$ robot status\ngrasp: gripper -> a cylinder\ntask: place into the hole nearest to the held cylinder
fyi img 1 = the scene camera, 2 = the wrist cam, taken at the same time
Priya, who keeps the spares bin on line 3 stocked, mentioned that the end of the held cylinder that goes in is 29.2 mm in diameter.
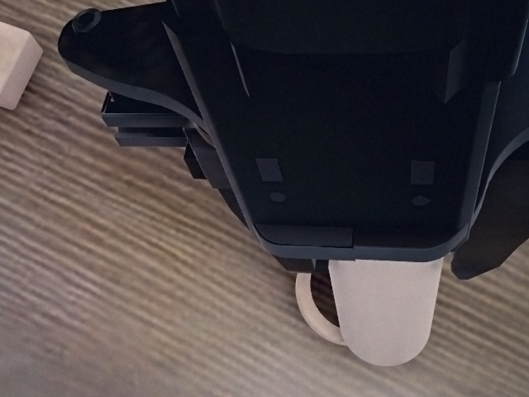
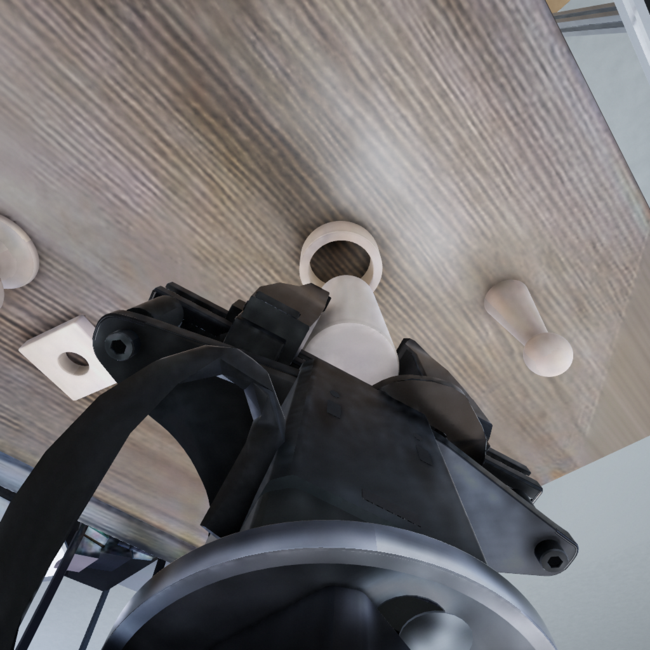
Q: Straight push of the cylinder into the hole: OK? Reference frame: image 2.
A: No. Swing the cylinder's tail end 18° away from the camera, pivoting on its leading end. Move the cylinder 1.1 mm left and 15.2 mm towards the camera. Then guide it straight in.
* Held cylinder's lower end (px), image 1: (384, 322)
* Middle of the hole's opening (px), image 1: (356, 284)
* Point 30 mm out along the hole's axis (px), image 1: (369, 271)
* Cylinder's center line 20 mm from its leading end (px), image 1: (384, 299)
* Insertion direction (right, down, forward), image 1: [0.01, 0.25, 0.97]
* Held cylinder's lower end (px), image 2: (345, 304)
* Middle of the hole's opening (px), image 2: (340, 271)
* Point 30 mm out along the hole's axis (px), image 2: (343, 302)
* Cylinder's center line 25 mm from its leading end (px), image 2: (346, 316)
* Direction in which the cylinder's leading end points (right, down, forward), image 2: [0.04, -0.26, 0.97]
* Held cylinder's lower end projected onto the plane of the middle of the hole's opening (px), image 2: (345, 298)
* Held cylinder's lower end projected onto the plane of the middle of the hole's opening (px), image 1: (381, 323)
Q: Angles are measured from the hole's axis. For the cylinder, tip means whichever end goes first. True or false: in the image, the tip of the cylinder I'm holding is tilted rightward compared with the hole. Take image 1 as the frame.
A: True
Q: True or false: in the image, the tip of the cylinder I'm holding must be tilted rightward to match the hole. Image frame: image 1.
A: False
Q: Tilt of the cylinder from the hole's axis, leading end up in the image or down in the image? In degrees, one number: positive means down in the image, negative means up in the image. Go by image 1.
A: +16
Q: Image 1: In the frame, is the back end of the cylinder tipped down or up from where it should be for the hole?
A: up
